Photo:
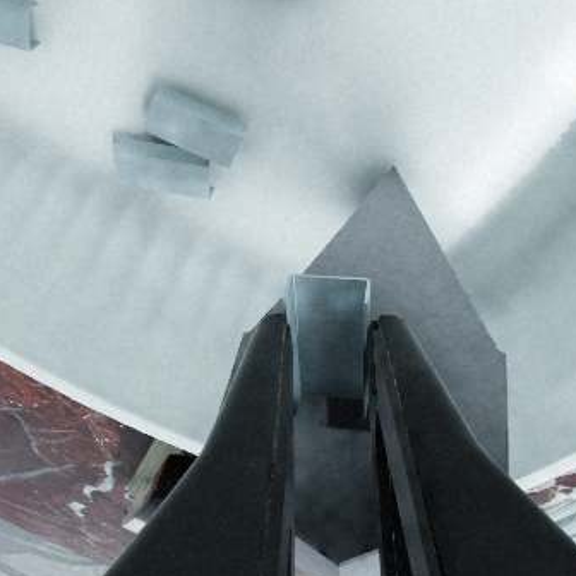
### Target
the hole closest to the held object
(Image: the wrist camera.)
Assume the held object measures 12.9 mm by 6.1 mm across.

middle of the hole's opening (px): (364, 410)
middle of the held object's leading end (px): (331, 407)
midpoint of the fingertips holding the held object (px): (328, 343)
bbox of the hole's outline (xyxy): [318, 386, 408, 434]
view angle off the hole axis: 29°
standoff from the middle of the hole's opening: 2.1 mm
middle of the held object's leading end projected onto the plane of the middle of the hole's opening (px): (331, 412)
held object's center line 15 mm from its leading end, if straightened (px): (329, 363)
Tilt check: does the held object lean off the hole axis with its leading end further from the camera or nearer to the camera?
nearer
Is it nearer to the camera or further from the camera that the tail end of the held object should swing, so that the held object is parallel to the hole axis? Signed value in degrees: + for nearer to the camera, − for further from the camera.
10
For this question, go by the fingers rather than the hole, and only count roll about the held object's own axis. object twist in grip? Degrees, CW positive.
+10°
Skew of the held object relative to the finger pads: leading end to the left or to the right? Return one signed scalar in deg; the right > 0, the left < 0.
0
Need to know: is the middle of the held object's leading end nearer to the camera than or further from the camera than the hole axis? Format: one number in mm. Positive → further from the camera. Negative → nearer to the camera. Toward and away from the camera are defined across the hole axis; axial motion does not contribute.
-0.4
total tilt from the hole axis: 10°
